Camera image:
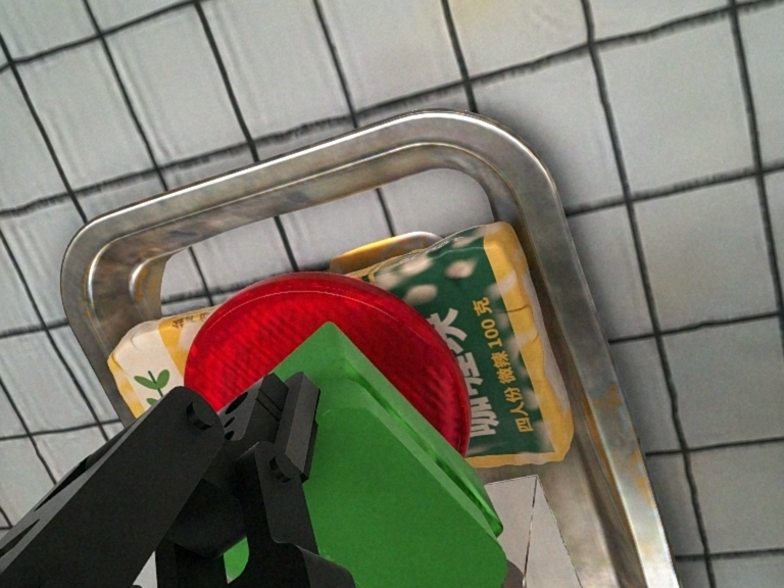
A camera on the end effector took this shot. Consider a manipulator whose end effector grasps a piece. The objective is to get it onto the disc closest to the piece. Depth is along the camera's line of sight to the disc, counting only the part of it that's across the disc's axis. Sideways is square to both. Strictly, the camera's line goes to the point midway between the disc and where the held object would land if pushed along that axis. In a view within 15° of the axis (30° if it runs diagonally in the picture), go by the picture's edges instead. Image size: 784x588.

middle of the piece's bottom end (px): (322, 470)
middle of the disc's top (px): (316, 418)
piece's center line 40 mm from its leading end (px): (337, 542)
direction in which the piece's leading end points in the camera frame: [-0.17, -0.21, 0.96]
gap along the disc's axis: 35.3 mm
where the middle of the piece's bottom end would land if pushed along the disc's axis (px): (356, 404)
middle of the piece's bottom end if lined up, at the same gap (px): (277, 484)
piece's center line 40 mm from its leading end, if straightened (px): (270, 571)
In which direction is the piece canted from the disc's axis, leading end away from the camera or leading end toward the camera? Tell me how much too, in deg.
away, 22 degrees
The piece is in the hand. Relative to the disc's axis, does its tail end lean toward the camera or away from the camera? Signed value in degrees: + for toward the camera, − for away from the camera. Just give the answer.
22
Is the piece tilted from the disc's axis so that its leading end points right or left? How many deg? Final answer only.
left, 15 degrees
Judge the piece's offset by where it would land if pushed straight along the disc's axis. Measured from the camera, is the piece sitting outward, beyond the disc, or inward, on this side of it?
Inward
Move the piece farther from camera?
Yes
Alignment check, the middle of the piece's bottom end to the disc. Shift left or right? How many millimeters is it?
left, 9.4 mm
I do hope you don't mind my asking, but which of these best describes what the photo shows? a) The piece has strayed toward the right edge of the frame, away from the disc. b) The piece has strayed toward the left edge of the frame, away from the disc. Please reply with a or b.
a
